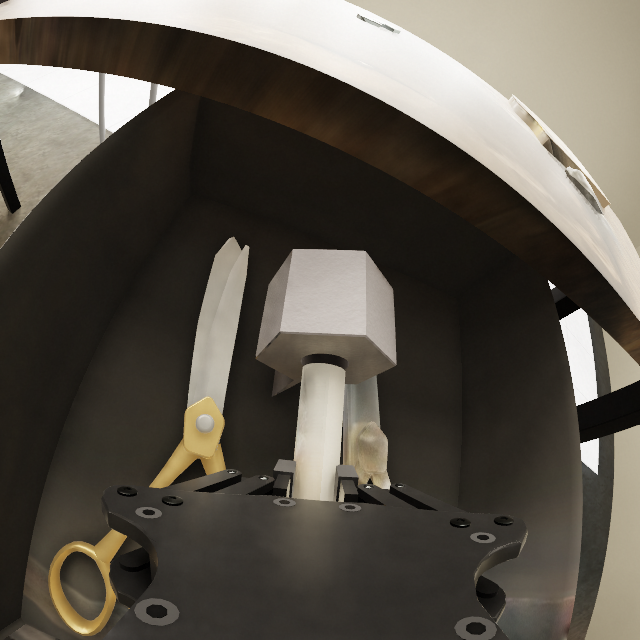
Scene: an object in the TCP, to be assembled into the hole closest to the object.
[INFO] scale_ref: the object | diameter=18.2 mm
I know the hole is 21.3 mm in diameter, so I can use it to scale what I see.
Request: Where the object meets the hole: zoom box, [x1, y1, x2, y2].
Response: [210, 310, 430, 530]
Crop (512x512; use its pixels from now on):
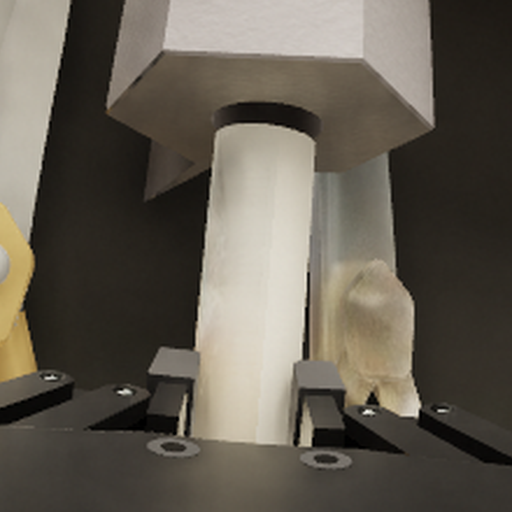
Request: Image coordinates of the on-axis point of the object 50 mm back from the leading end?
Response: (242, 416)
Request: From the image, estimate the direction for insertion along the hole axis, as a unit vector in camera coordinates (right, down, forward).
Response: [0.07, -0.86, 0.50]
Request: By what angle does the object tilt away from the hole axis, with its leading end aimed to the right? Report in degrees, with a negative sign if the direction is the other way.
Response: 0
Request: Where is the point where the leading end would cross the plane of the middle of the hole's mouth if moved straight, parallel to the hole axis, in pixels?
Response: (266, 119)
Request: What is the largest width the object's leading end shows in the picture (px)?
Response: 100 px
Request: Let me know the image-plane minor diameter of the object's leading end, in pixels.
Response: 29 px
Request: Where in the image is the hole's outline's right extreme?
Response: (324, 127)
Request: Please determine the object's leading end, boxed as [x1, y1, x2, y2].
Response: [215, 123, 315, 153]
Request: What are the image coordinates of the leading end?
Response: (265, 139)
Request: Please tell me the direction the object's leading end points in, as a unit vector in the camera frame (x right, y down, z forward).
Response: [0.08, -0.90, 0.44]
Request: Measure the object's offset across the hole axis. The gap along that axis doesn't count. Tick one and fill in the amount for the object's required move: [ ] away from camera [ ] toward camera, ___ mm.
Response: Away from camera, 2.5 mm
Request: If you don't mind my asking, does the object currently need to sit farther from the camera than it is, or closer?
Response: farther
